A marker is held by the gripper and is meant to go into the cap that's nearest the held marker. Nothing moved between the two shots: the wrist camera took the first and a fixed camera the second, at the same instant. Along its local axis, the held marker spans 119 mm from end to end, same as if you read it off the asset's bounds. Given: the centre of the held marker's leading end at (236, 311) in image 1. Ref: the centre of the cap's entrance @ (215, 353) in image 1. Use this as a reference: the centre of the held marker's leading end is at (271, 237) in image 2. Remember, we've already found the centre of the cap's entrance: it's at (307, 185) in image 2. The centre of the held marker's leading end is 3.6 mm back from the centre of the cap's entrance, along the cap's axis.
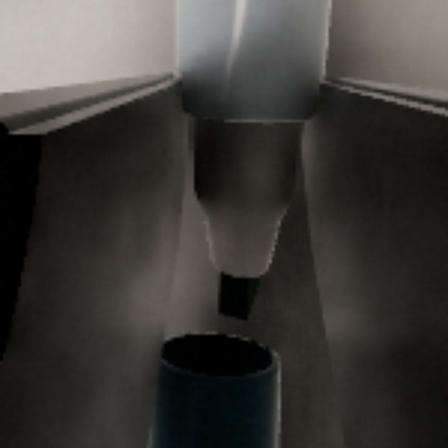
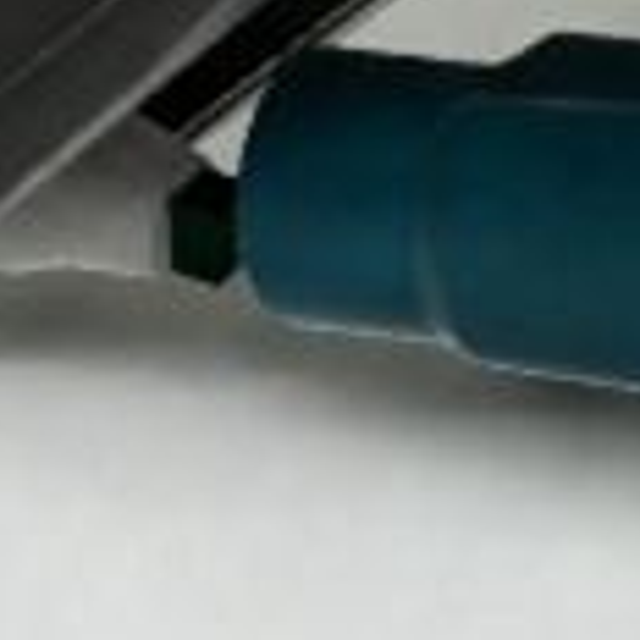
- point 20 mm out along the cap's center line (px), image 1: (222, 168)
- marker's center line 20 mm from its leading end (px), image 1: (243, 141)
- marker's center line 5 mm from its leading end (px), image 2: (189, 207)
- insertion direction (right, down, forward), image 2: [0.87, 0.07, -0.49]
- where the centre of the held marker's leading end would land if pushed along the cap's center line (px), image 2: (332, 244)
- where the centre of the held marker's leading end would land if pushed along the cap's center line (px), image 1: (235, 343)
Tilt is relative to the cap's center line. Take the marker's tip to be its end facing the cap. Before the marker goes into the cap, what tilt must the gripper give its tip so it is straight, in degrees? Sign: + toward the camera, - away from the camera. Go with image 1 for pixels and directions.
+11°
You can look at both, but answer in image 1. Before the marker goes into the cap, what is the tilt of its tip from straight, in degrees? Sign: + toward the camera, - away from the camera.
-11°
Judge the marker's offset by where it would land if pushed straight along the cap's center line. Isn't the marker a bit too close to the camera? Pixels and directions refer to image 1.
No
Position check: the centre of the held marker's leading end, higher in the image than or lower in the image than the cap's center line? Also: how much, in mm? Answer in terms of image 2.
3 mm lower
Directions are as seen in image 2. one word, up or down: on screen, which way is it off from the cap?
down
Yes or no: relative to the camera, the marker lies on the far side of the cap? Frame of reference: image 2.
Yes
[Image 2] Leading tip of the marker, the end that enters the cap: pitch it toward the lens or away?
Toward the lens
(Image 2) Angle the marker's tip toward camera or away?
toward
